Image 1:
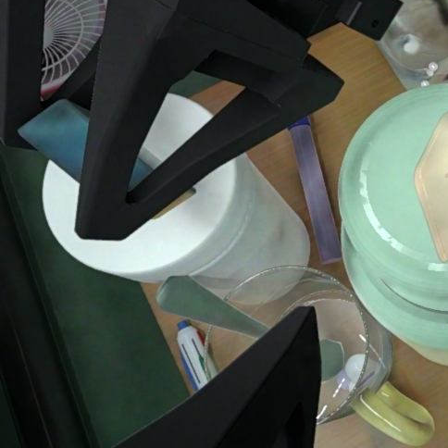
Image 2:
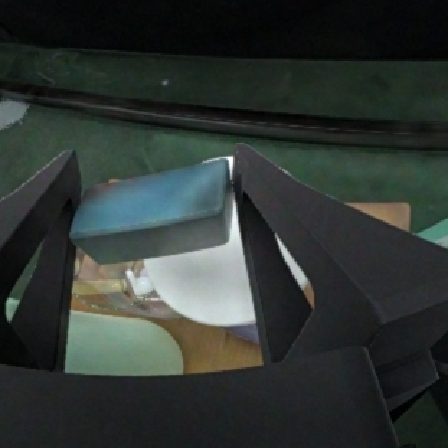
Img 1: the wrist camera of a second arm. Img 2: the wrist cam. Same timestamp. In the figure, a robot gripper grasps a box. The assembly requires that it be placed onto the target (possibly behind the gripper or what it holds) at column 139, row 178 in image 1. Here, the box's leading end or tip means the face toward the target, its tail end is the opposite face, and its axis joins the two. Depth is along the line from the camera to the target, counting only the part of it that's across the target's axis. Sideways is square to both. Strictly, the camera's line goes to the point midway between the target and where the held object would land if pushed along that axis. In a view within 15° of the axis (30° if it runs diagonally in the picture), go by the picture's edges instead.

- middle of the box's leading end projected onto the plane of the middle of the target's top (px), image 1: [171, 195]

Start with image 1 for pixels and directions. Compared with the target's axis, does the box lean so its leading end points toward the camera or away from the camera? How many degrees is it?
8 degrees toward
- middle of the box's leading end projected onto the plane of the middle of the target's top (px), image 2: [192, 251]

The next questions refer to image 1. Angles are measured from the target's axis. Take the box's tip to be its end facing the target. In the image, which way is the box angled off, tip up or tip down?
Tip up
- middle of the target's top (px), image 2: [227, 237]

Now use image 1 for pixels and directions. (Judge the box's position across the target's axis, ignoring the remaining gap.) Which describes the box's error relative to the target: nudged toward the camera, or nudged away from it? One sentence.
It's nudged toward the camera.

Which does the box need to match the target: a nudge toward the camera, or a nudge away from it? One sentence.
It needs a nudge away from the camera.
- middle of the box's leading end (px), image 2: [166, 233]
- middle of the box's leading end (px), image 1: [134, 172]
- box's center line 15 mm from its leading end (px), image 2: [156, 215]
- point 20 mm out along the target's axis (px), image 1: [115, 164]
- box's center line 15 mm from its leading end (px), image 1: [106, 160]
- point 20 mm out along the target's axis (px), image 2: [217, 225]

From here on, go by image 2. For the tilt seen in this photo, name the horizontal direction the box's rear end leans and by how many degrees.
Right, 6°

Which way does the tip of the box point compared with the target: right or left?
Left

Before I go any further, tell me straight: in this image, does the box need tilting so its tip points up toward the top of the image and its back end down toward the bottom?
Yes
